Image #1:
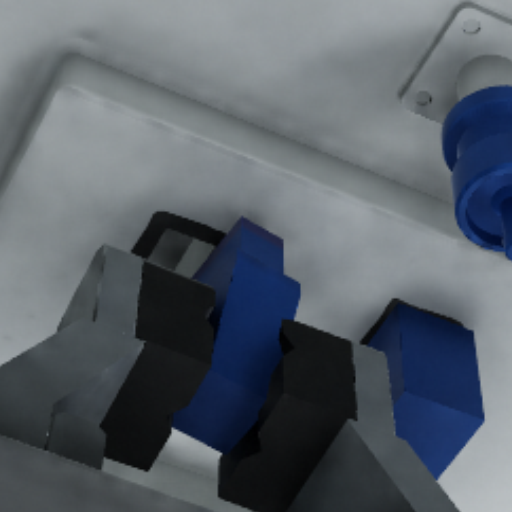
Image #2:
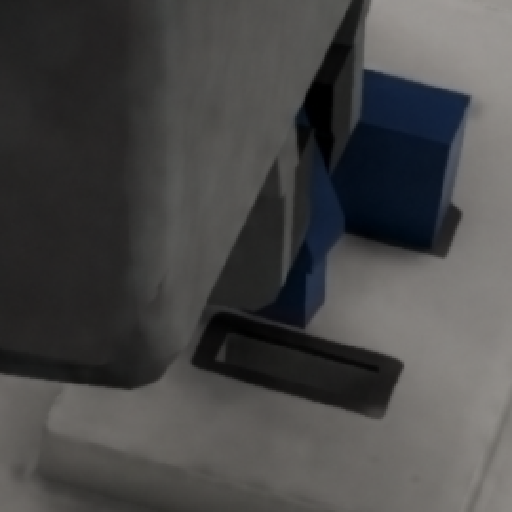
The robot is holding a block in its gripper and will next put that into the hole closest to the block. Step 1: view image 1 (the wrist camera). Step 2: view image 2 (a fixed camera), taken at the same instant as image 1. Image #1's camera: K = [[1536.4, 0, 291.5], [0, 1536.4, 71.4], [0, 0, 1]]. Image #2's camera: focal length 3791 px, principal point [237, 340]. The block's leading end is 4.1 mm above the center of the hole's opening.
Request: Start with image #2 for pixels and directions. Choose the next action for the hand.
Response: Tilt the block's back end 5.6 deg right, pivoting on its leading end. Twist it 8.1 deg counterclockwise, as seen from its back end. Move the block 7.7 mm right and 6.6 mm closer to the camera. Then push it straight in.
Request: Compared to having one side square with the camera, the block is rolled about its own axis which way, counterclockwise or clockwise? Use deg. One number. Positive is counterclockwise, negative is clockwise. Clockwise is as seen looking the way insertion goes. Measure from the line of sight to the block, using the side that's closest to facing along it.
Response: -23.0
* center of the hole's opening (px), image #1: [162, 285]
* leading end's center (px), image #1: [222, 276]
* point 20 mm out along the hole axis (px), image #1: [150, 394]
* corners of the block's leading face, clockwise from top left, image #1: [241, 215], [283, 239], [204, 333], [163, 311]
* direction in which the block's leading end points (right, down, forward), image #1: [-0.01, -0.48, 0.87]
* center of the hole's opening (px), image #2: [297, 363]
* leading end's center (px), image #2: [244, 294]
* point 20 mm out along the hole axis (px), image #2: [319, 232]
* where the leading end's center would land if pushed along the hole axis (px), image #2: [240, 321]
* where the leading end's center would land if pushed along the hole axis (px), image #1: [224, 255]
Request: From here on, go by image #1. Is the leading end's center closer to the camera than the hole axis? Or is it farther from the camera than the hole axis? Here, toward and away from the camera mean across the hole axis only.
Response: closer
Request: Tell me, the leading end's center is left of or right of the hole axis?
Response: right
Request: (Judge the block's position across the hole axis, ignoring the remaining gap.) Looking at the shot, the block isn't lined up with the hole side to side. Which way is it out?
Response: Right
